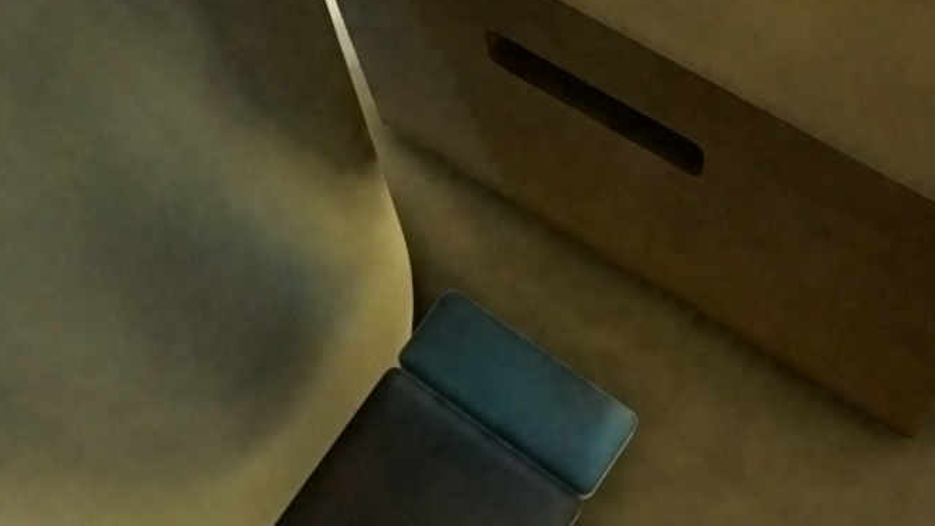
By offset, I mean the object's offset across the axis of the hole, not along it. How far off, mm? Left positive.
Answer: -11.2 mm
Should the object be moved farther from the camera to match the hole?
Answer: No
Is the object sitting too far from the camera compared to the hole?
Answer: Yes
